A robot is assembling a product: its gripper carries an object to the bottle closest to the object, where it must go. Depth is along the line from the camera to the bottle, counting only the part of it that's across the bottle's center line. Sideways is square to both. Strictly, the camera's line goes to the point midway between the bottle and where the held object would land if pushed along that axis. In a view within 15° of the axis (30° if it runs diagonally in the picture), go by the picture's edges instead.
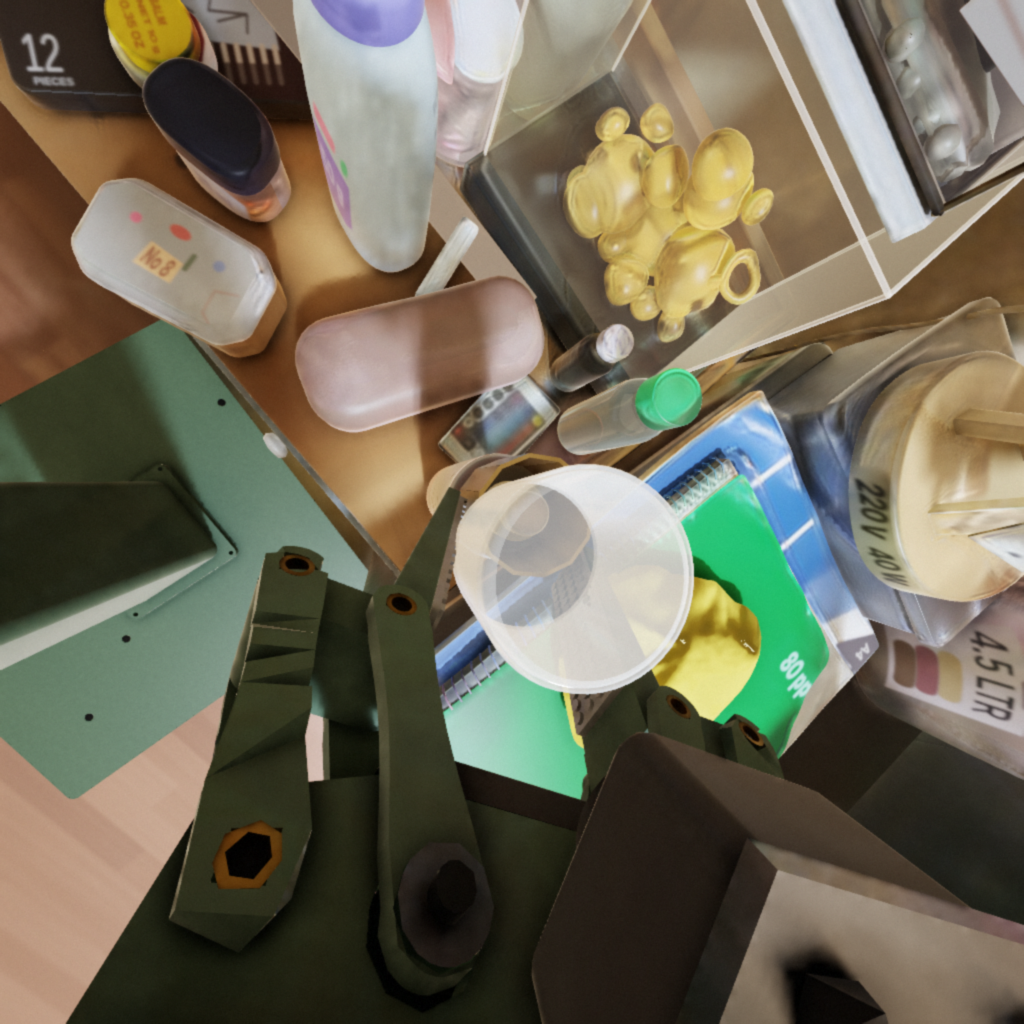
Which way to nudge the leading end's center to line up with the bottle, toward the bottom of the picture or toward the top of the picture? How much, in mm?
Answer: Up, 13 mm
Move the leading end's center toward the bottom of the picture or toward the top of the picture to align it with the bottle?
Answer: Up
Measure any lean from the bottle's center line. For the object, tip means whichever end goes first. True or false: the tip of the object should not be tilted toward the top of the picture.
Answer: False
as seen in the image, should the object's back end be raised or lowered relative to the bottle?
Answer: it should be lowered.
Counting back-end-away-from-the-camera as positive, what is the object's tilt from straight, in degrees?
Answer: -4 degrees
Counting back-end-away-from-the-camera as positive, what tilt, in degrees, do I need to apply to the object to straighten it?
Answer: 4 degrees
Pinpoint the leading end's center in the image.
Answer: [526, 554]
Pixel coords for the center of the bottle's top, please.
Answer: [536, 516]
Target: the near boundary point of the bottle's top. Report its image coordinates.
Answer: [480, 492]
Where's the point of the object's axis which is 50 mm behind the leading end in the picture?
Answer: [587, 577]
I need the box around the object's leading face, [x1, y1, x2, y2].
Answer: [451, 480, 596, 629]
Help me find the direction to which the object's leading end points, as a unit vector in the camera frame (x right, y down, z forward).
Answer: [-0.21, 0.00, 0.98]
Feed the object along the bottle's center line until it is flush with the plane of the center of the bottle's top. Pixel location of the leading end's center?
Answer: [522, 552]
